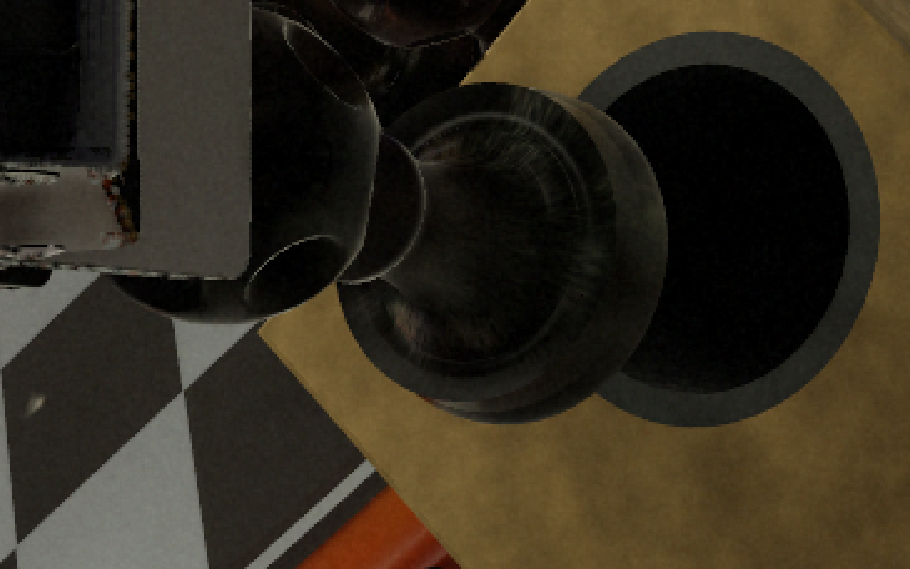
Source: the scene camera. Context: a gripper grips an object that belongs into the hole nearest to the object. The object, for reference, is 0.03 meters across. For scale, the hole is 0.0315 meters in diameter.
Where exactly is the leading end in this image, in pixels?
[522, 259]

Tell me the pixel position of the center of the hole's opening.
[699, 229]

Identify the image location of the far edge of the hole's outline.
[557, 202]

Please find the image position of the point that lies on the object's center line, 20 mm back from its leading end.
[407, 217]

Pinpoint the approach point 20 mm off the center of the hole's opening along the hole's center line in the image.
[598, 207]

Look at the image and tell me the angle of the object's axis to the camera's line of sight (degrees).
31 degrees

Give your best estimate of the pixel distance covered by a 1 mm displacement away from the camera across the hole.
9.3

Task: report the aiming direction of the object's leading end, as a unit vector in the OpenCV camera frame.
[0.45, 0.15, 0.88]

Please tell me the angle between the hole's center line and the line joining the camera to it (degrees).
28 degrees

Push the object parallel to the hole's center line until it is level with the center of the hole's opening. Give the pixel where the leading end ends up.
[668, 285]

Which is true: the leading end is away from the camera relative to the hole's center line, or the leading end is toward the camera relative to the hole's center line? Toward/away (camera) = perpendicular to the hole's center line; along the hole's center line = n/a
away

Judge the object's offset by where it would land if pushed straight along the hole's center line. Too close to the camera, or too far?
Too far.

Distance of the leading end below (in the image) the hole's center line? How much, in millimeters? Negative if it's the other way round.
5.9

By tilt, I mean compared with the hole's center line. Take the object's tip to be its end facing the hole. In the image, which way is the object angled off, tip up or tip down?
Tip down

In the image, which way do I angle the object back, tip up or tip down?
Tip up
